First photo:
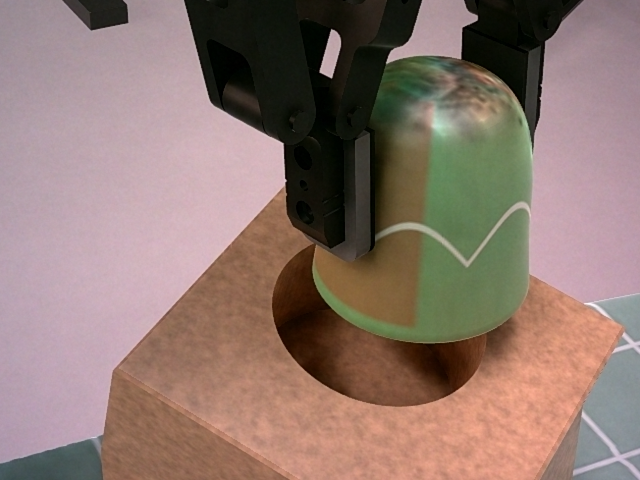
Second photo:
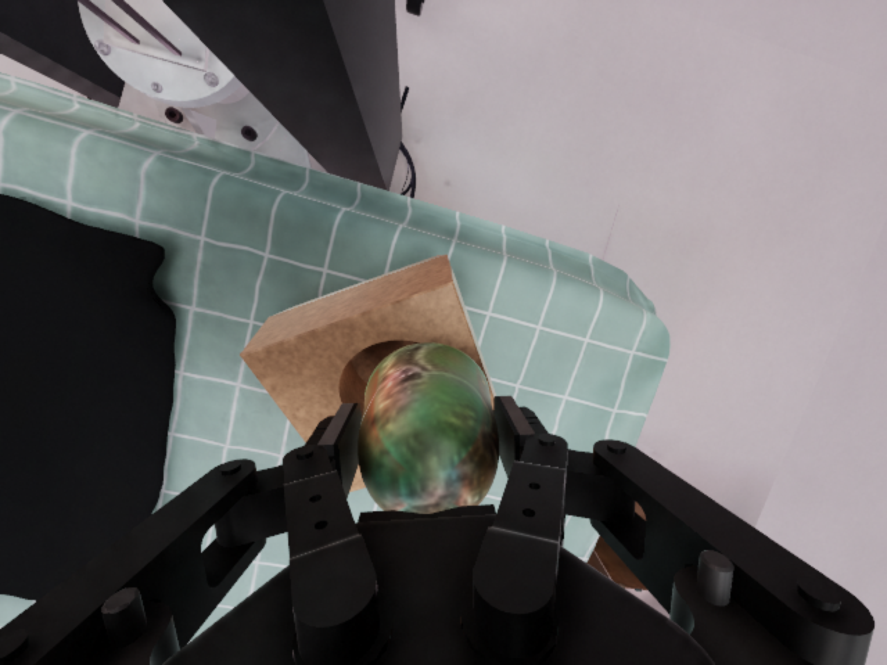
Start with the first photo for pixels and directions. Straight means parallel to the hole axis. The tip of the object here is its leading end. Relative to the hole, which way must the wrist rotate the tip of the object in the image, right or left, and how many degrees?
Left, 13 degrees
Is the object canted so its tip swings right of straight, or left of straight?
Right
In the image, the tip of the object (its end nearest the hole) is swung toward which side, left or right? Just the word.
right
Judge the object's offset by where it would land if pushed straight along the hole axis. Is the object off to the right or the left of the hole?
It's off to the right.
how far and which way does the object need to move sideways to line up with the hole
6.4 mm left
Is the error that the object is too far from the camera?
Yes
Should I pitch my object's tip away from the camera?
Yes.
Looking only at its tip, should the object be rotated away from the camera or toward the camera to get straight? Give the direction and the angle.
Away from the camera, 7°
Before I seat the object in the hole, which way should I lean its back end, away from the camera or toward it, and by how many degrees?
Toward the camera, by 7 degrees.
